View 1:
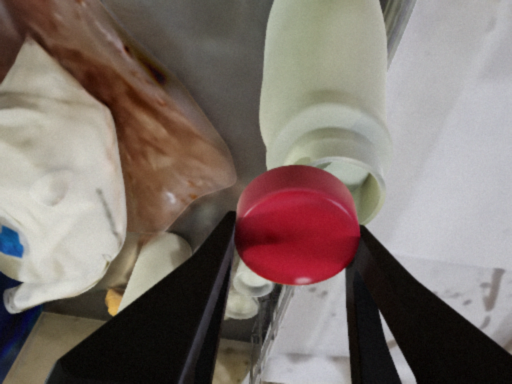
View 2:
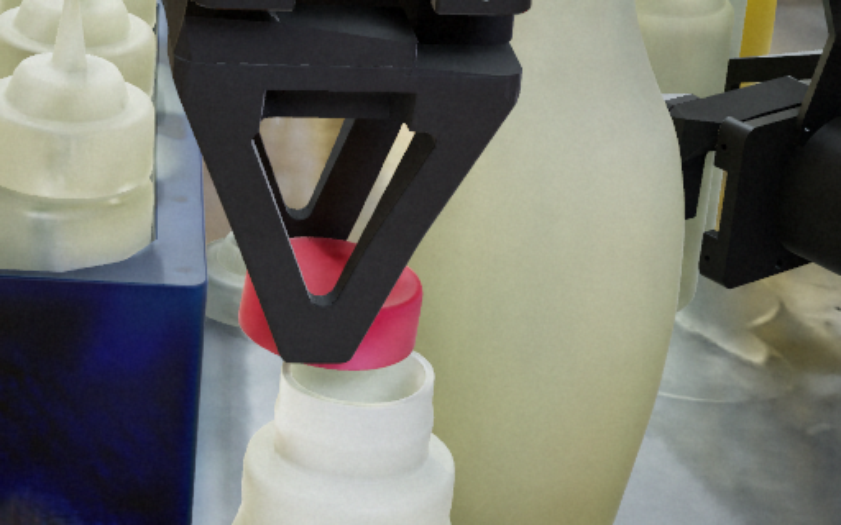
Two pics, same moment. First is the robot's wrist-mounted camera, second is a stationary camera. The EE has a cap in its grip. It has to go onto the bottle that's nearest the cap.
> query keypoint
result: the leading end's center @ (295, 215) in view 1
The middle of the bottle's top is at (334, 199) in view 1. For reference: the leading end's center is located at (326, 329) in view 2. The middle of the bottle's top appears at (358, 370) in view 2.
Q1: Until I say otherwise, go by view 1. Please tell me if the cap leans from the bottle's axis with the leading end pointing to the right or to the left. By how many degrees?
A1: Left, 1 deg
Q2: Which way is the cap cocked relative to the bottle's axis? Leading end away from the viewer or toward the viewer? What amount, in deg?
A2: Away, 5 deg
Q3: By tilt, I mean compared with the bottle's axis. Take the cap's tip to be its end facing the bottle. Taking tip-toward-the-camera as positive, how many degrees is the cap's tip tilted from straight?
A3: -5 degrees
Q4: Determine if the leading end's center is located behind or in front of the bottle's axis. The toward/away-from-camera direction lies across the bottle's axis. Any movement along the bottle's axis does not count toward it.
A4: Behind
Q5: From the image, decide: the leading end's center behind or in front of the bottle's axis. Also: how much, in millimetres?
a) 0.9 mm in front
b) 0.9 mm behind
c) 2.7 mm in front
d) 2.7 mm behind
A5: d
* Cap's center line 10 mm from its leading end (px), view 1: (296, 235)
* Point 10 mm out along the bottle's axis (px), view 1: (336, 220)
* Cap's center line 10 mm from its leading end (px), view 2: (334, 287)
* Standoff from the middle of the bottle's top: 3.5 mm
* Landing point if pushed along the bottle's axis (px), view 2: (325, 344)
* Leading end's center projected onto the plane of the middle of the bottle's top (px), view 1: (295, 208)
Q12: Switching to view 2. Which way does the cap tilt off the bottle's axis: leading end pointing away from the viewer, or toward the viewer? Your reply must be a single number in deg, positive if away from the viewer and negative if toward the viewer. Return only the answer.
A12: -1
